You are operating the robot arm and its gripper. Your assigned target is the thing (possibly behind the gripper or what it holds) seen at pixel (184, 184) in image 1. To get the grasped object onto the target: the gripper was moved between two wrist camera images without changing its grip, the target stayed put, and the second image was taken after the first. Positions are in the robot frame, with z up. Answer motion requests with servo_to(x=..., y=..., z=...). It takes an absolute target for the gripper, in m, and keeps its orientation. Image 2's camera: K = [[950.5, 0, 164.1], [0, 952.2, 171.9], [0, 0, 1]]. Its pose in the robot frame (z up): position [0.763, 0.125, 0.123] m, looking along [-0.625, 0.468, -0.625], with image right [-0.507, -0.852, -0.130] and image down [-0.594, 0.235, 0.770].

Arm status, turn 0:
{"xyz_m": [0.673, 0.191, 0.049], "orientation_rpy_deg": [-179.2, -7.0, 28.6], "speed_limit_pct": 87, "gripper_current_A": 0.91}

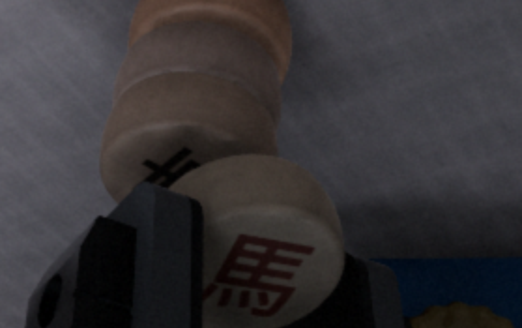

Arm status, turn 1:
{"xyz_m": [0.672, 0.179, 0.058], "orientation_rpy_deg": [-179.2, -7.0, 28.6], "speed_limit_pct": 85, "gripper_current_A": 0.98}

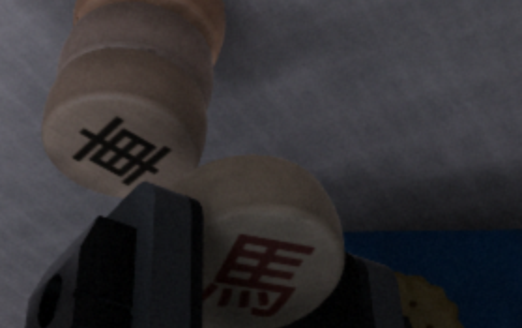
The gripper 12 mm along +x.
servo_to(x=0.684, y=0.179, z=0.058)

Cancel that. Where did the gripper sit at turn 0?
[0.673, 0.191, 0.049]
